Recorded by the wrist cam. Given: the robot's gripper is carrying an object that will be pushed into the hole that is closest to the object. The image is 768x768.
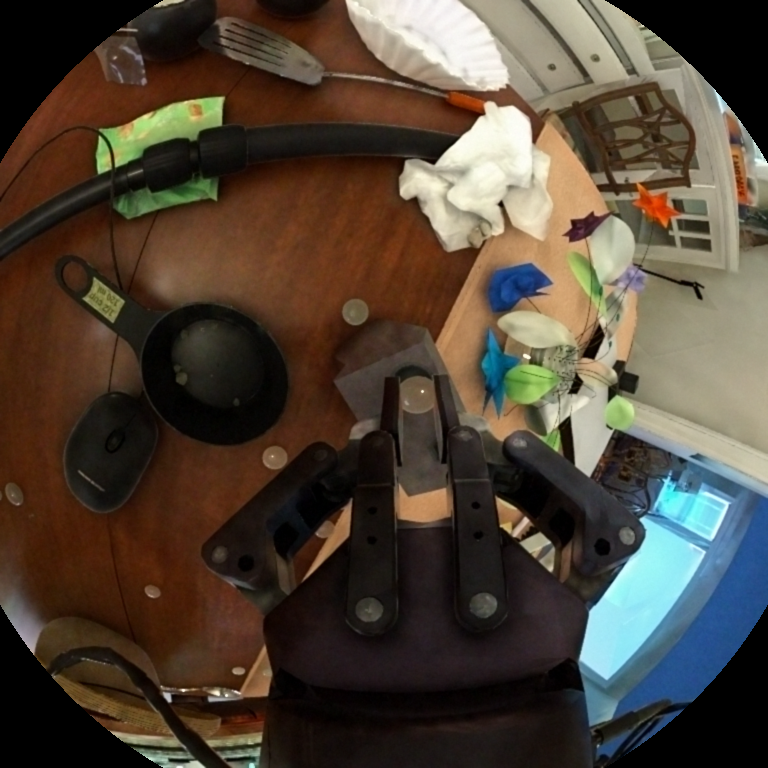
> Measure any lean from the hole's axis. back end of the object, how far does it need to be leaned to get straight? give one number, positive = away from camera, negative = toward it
-6.5°

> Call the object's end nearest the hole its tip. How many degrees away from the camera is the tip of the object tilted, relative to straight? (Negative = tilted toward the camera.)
-6.5°

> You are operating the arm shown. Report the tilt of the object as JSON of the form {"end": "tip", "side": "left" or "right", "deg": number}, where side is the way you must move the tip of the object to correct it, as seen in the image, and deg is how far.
{"end": "tip", "side": "right", "deg": 9.7}

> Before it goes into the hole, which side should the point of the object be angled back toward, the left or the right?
It should be angled back toward the right.

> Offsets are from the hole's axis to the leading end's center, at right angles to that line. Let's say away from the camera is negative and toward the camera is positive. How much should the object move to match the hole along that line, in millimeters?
-7 mm

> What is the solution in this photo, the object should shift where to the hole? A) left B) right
A
